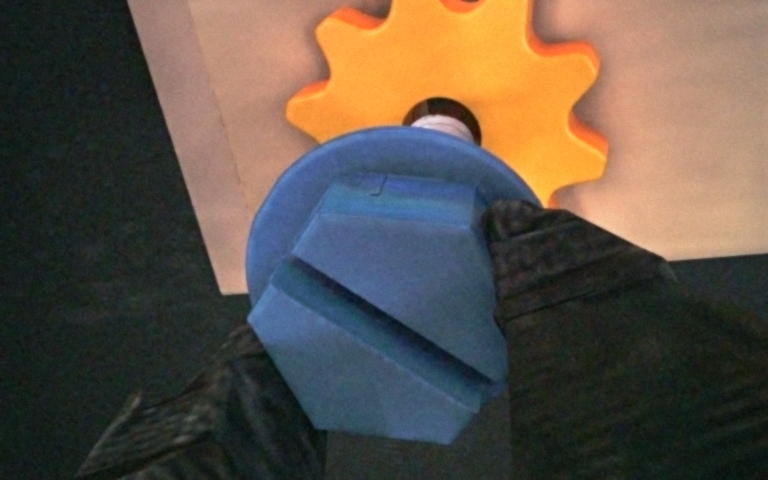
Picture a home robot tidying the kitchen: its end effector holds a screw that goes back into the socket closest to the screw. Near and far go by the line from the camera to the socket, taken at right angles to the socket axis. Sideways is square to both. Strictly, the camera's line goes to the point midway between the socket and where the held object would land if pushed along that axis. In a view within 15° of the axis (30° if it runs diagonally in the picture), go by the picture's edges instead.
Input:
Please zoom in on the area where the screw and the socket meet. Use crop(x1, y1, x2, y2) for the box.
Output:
crop(310, 60, 550, 300)
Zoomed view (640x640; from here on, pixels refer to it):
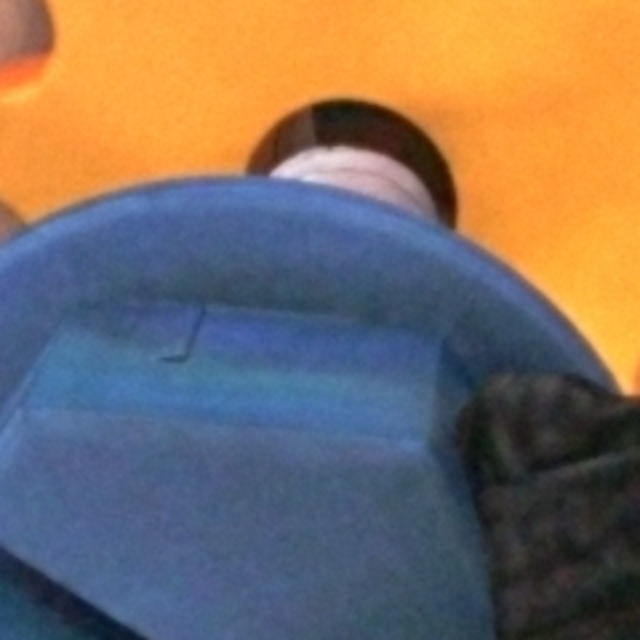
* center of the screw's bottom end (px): (332, 238)
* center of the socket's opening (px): (348, 206)
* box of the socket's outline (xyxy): [242, 100, 455, 307]
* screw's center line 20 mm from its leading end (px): (299, 357)
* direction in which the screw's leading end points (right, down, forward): [0.14, -0.40, 0.91]
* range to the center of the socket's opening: 14.3 cm
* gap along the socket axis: 6.3 mm
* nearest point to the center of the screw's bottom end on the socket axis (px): (327, 240)
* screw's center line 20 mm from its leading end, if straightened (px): (255, 366)
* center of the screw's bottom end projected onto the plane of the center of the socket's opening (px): (352, 204)
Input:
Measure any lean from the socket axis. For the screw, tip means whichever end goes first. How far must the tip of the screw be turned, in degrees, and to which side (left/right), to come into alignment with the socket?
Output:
5 degrees, right
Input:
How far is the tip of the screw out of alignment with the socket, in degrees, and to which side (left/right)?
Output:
5 degrees, left
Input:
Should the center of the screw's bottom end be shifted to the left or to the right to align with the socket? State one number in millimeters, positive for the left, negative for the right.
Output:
0.2
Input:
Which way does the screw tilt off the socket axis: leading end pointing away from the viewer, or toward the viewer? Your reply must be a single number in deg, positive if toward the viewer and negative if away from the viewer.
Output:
-5
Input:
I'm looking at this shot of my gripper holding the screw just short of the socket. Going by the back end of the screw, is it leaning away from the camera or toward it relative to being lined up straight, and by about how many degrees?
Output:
Toward the camera, 5°
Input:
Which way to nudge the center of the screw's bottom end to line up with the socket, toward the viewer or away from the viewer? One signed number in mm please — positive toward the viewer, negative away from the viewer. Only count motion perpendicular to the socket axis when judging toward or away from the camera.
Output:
-0.3
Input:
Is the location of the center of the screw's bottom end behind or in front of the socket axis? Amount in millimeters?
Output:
0.3 mm in front
